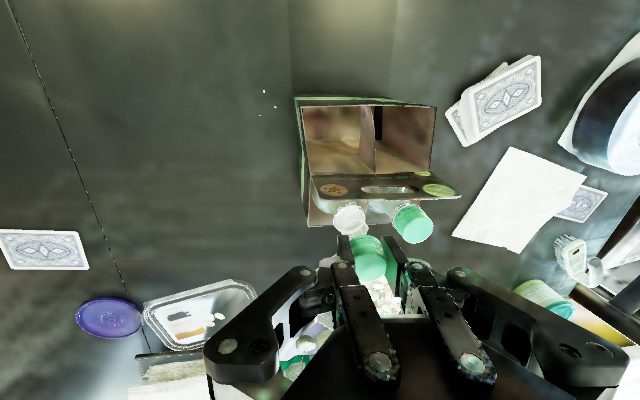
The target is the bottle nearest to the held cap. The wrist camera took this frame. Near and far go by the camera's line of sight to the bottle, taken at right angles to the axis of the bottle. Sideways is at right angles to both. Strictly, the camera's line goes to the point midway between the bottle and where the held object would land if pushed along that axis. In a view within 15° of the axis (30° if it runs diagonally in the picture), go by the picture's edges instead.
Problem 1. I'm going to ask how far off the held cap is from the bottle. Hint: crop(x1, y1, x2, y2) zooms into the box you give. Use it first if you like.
crop(300, 190, 400, 290)
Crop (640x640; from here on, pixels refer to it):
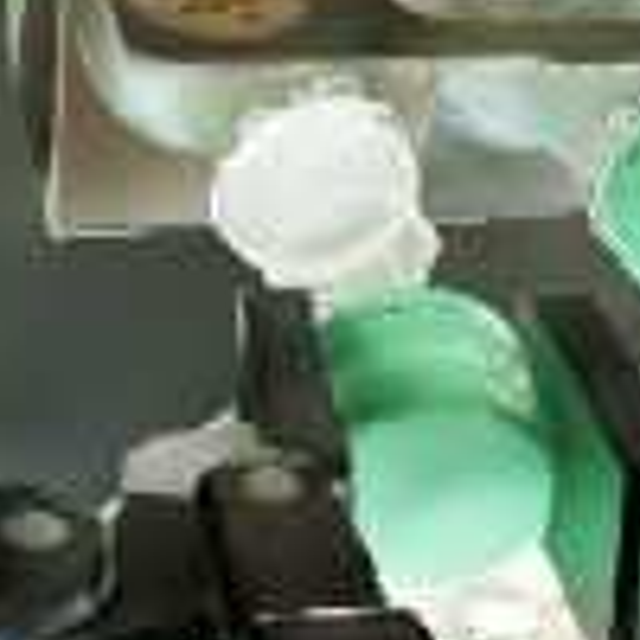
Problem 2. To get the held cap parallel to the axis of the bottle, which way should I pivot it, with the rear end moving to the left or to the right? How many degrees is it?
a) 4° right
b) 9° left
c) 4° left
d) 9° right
d
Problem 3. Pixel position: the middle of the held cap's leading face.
(407, 380)
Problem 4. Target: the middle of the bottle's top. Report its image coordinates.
(352, 261)
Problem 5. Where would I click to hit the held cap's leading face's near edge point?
(366, 294)
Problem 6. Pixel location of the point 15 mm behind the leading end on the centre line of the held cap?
(428, 479)
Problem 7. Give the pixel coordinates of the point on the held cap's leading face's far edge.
(445, 461)
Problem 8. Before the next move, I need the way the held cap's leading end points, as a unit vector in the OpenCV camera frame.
[0.01, -0.49, 0.87]
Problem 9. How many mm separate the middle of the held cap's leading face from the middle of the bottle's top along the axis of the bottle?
19.9 mm
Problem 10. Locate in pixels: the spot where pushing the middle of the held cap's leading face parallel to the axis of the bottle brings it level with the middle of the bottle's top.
(356, 273)
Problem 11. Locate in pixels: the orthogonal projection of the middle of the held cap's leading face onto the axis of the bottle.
(404, 366)
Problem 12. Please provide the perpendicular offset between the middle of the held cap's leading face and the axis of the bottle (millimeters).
1.9 mm
